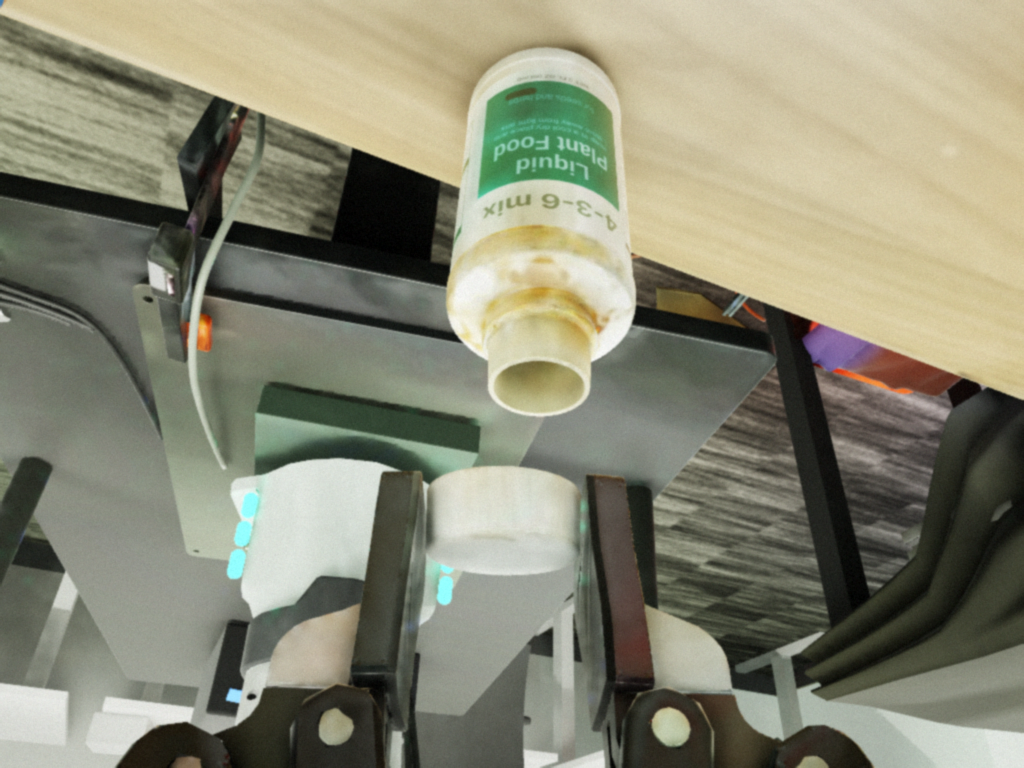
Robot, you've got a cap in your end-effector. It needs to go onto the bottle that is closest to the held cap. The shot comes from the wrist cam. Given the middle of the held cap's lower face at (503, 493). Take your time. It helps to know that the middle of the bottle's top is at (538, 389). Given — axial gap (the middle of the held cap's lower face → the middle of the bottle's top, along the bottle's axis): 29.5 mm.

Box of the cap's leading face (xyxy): [427, 464, 580, 517]
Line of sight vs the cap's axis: 70°
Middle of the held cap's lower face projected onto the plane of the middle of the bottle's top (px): (509, 360)
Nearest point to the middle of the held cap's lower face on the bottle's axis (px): (537, 518)
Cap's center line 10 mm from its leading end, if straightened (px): (501, 546)
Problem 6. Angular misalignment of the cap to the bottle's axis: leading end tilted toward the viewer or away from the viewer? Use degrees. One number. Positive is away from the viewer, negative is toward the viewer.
-8
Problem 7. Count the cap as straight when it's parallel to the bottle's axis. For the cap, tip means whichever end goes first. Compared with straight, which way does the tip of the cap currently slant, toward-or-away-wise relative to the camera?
Toward the camera
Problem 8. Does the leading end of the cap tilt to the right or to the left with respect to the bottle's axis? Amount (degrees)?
1° left
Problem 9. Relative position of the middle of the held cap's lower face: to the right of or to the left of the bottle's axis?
Left
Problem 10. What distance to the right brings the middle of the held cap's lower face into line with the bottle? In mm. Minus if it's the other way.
6.2
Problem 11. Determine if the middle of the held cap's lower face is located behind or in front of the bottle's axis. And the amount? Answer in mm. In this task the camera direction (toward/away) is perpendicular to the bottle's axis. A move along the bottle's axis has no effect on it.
9.6 mm in front
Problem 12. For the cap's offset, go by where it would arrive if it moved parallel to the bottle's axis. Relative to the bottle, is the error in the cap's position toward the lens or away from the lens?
Toward the lens
